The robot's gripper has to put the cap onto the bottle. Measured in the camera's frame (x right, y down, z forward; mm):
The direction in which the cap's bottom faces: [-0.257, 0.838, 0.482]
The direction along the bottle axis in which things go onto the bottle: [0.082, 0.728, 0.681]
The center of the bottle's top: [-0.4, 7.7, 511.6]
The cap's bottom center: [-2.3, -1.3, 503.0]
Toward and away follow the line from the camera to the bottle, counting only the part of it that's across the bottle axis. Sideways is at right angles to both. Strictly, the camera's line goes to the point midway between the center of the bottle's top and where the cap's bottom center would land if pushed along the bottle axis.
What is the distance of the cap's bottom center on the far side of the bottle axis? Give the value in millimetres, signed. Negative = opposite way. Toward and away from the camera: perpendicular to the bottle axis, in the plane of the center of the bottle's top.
-0.1

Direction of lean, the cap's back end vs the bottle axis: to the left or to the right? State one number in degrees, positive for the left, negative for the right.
-20

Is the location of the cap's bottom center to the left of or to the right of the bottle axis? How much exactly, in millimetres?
0.9 mm left

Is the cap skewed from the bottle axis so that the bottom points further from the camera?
no
